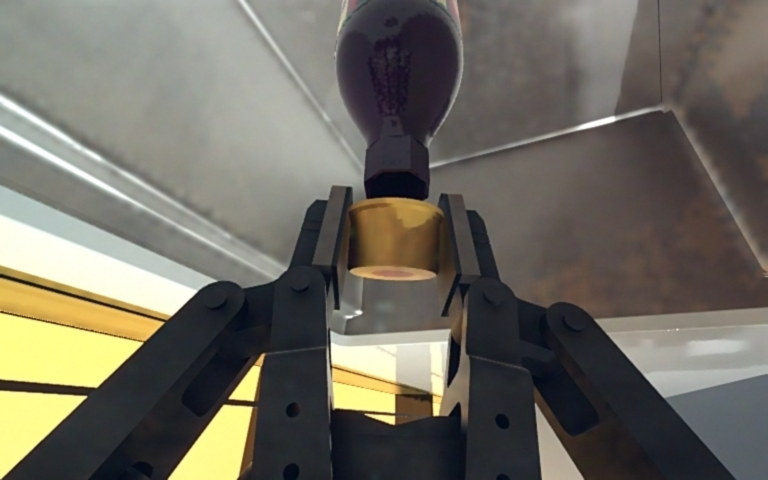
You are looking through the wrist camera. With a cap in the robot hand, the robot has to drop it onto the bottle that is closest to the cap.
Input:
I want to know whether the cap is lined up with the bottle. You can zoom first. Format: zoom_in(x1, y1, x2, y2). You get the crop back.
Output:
zoom_in(270, 80, 470, 280)
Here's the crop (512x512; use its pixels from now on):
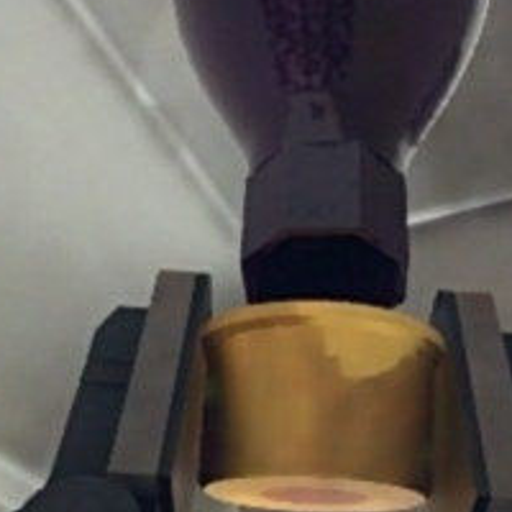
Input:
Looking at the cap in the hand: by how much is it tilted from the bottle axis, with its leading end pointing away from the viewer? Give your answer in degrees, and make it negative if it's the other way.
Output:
-14
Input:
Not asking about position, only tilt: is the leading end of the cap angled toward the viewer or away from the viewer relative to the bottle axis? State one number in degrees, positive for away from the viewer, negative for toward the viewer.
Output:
-14
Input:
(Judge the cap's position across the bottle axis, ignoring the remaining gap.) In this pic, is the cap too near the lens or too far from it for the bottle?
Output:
Too near
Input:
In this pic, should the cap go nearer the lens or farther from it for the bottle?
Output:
Farther
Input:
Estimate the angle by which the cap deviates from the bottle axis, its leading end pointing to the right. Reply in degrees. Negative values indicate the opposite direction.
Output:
1
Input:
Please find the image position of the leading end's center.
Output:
[320, 348]
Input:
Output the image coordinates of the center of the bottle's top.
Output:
[325, 282]
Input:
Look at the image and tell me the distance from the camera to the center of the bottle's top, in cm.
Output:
12.6 cm
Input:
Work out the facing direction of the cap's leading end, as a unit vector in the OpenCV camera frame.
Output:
[0.05, -0.97, 0.25]
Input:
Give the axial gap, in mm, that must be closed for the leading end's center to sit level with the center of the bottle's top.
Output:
16 mm
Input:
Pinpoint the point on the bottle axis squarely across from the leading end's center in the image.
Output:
[323, 371]
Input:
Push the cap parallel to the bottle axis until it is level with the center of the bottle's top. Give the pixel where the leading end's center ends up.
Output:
[322, 256]
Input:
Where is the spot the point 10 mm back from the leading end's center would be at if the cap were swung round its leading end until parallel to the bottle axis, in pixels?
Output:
[319, 414]
